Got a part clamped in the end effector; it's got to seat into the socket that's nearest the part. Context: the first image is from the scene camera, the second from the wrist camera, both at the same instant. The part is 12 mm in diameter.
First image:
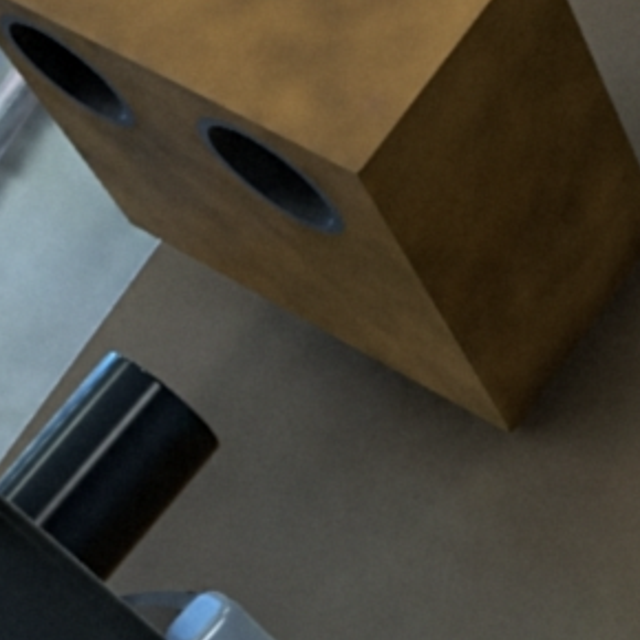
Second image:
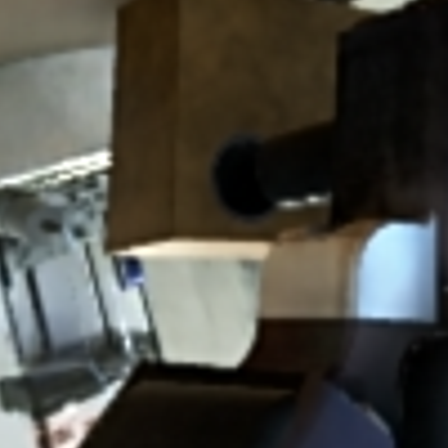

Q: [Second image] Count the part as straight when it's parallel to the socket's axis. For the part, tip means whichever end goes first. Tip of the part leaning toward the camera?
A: Yes
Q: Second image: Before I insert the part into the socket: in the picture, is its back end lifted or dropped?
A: Dropped
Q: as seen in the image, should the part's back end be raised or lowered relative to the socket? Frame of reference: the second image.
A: it should be raised.
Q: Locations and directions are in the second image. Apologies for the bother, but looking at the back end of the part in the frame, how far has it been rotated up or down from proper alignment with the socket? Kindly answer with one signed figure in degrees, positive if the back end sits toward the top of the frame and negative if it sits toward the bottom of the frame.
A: -1.6°
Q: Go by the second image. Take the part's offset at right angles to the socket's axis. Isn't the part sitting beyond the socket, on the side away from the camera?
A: No
